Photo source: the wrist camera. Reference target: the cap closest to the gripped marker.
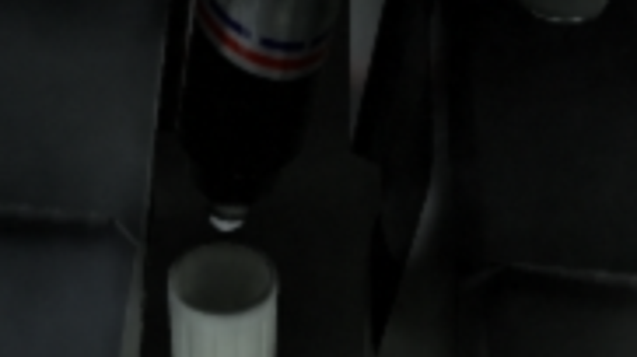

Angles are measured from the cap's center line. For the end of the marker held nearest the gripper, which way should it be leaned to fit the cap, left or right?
left

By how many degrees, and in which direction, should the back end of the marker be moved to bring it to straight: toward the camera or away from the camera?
15.1°, away from the camera

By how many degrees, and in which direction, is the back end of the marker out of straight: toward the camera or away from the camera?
15.1°, toward the camera
